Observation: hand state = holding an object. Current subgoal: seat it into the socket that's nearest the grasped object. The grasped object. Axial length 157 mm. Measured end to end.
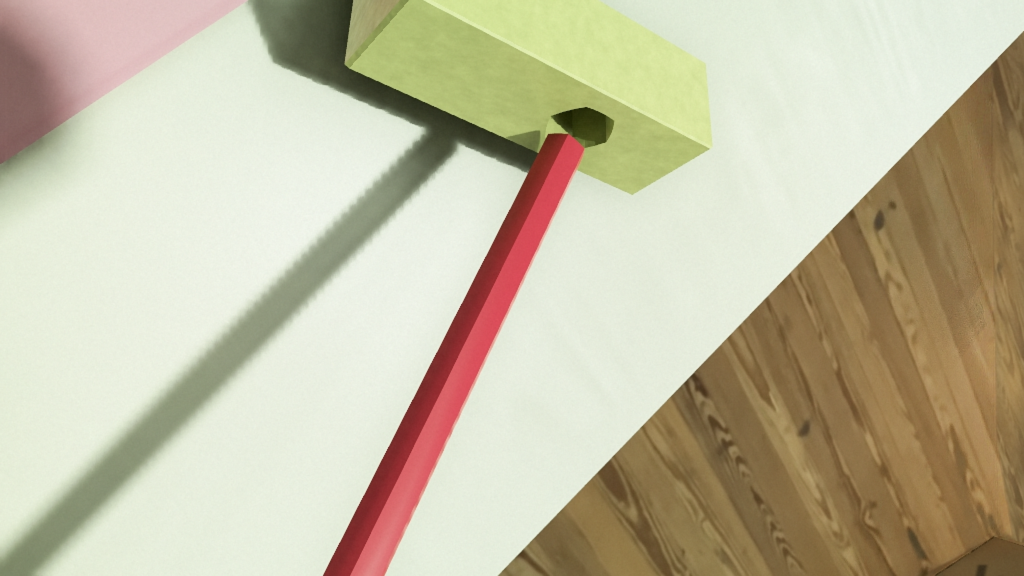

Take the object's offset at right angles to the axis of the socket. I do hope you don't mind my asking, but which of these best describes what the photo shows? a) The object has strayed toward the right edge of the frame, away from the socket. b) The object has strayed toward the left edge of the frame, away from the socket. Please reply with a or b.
b
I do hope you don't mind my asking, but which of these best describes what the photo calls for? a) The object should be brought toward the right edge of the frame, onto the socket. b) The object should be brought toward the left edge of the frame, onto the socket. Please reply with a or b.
a
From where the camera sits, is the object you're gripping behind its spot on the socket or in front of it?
Behind
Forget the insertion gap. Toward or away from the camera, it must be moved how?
Toward the camera
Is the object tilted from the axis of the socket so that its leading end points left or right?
Right
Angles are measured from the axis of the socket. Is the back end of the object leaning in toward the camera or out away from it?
toward
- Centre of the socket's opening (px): (579,129)
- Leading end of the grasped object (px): (564,148)
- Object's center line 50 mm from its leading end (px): (457,365)
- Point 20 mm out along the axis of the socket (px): (579,220)
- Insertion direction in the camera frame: [0.03, -0.90, 0.43]
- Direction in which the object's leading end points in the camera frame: [0.38, -0.79, 0.49]
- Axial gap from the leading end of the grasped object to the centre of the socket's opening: 3.1 mm
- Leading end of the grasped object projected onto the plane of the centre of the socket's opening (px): (564,134)
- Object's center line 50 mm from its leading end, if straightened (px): (563,399)
